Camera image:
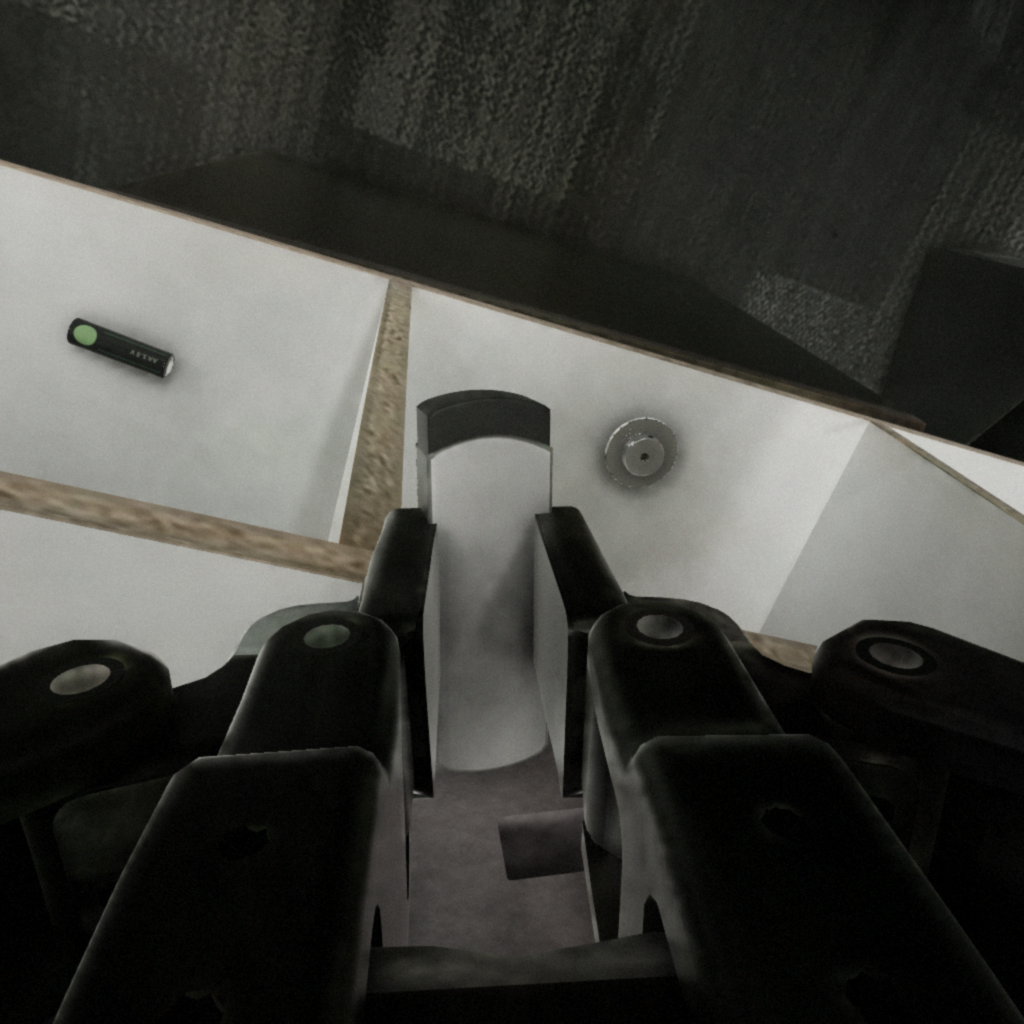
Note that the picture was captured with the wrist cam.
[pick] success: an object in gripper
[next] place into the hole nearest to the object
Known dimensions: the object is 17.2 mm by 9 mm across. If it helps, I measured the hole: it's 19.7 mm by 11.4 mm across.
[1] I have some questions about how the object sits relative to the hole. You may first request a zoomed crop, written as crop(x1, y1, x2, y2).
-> crop(320, 280, 940, 900)
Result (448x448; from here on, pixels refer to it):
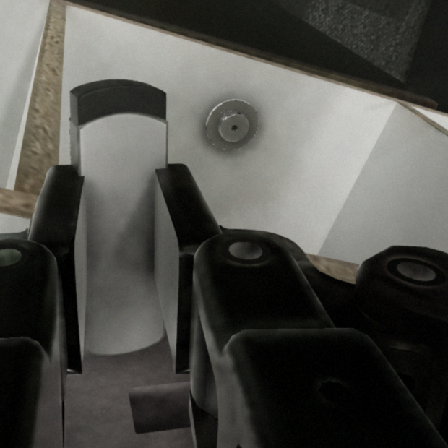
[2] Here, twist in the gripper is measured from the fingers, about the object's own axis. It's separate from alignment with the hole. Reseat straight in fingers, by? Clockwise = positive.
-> +13°
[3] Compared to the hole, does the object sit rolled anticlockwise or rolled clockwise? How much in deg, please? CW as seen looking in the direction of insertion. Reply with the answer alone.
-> Anticlockwise, 7°
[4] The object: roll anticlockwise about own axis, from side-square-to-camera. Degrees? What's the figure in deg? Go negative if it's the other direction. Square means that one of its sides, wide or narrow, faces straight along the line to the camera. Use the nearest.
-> 14
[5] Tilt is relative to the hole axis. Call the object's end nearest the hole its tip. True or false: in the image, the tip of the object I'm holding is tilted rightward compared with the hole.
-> True
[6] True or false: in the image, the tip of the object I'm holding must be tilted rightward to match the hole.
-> False
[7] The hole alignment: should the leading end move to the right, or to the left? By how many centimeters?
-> Right, 1.27 cm
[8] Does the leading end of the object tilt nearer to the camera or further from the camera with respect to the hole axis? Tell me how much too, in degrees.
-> Nearer, 10°
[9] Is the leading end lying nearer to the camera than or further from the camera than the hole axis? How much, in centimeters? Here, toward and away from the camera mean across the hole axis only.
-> Further, 0.74 cm
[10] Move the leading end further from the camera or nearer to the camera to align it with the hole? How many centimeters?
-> Nearer, 0.74 cm
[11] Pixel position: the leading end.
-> (119, 342)
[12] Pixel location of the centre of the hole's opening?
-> (178, 404)
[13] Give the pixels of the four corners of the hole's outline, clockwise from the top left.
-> (127, 388), (216, 378), (232, 421), (135, 434)
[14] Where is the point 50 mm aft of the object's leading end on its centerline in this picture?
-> (117, 110)
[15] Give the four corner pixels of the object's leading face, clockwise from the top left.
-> (80, 336), (147, 325), (160, 348), (89, 361)
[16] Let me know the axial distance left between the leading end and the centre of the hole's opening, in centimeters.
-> 0.92 cm
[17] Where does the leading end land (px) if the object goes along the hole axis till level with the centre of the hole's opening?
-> (119, 373)
